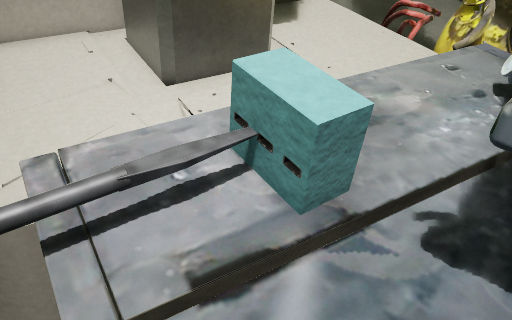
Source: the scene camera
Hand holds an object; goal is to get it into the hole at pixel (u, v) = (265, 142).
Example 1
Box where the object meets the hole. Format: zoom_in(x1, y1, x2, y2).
zoom_in(200, 80, 300, 180)
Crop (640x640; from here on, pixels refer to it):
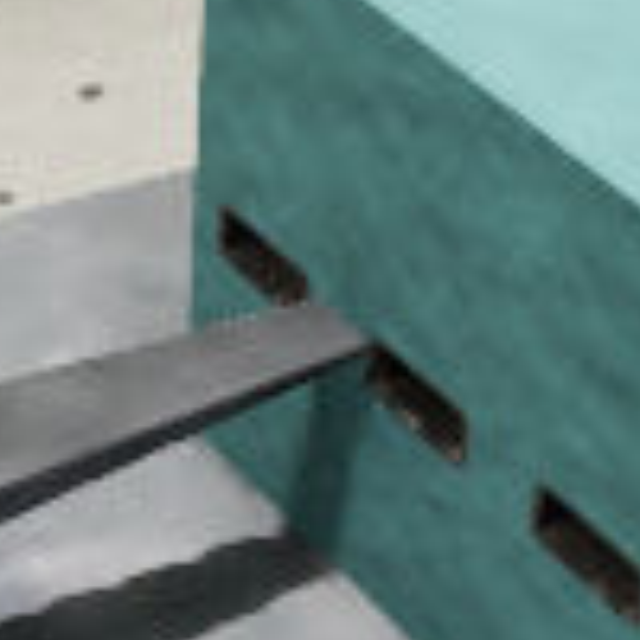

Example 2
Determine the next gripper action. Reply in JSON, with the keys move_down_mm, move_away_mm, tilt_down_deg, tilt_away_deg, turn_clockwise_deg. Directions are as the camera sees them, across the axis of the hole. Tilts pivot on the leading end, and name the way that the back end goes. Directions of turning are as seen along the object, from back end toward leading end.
{"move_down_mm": 5.4, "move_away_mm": -3.4, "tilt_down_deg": 0, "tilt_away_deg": 1, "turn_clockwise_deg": -1}
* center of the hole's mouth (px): (416, 401)
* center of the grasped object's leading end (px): (344, 325)
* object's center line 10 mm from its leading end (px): (197, 377)
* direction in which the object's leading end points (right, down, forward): [0.81, -0.32, 0.50]
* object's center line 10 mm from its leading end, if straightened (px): (196, 377)
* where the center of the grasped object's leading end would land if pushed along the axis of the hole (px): (354, 322)
